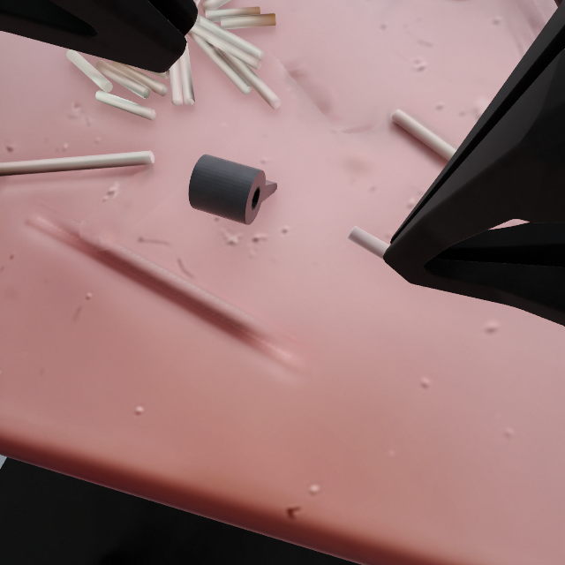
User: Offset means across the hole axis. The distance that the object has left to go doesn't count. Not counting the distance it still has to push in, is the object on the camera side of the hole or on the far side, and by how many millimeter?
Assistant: On the camera side, 7 mm.
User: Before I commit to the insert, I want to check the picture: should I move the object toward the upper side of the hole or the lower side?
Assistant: Move it toward the upper side in the picture.
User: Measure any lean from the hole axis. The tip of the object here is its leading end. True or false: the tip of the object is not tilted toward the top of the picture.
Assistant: False
